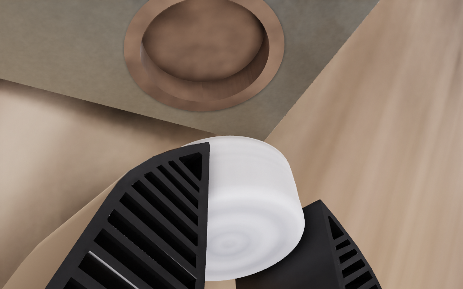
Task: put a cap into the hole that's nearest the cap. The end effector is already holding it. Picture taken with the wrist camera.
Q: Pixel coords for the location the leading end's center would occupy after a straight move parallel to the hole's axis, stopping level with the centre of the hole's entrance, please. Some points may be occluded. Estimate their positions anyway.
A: (207, 79)
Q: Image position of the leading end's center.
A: (219, 189)
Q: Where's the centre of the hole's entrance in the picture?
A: (205, 55)
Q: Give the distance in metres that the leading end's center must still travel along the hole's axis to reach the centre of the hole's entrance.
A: 0.0349 m
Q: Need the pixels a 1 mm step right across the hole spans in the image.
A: 4.0
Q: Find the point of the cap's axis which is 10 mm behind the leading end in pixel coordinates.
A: (226, 228)
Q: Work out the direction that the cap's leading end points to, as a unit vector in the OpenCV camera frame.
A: [-0.16, -0.70, 0.70]
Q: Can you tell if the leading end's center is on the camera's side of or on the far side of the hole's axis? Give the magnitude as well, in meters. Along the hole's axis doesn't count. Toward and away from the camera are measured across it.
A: Far side, 0.0079 m
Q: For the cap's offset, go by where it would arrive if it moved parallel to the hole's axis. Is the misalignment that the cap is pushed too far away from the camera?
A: Yes
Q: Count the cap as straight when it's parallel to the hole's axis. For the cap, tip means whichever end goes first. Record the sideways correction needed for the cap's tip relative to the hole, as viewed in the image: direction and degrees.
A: Right, 3°
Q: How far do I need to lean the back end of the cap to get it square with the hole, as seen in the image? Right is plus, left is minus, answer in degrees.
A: -3°
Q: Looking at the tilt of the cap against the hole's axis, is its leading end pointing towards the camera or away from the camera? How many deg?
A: Away, 5°
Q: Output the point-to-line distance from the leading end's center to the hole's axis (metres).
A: 0.0079 m
